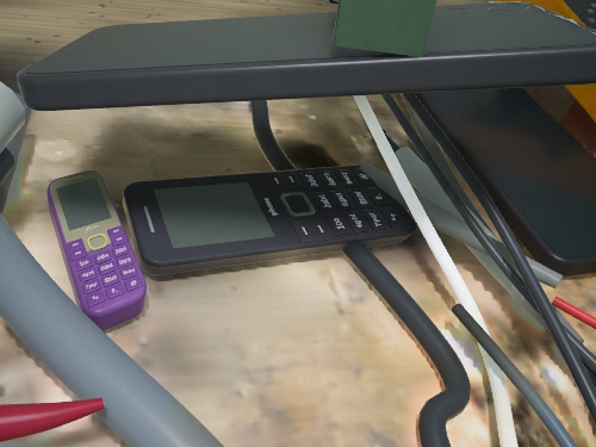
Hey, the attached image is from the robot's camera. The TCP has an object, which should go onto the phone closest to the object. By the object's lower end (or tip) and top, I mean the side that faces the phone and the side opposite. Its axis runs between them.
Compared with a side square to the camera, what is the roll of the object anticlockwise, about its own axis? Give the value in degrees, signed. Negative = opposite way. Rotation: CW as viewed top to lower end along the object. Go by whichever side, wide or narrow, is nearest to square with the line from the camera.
-1
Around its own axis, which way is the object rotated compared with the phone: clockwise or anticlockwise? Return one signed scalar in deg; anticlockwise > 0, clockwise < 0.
-22
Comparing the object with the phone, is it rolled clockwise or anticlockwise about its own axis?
Clockwise
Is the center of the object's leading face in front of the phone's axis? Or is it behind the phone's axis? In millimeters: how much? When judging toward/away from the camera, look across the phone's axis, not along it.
In front, 0.3 mm
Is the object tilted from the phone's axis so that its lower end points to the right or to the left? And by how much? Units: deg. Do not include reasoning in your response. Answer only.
Right, 15°
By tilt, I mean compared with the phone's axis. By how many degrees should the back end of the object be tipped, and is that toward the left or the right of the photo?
15°, toward the right.
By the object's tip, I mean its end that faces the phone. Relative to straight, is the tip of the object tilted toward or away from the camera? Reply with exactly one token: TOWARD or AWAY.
TOWARD
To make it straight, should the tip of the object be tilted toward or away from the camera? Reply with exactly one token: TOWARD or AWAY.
AWAY
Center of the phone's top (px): (269, 205)
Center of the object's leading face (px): (309, 64)
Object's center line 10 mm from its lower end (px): (308, 33)
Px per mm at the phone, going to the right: 2.5
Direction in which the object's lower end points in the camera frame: [0.06, 0.86, 0.50]
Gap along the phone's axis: 63.6 mm
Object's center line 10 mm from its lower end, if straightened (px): (315, 35)
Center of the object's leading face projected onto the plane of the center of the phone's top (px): (278, 208)
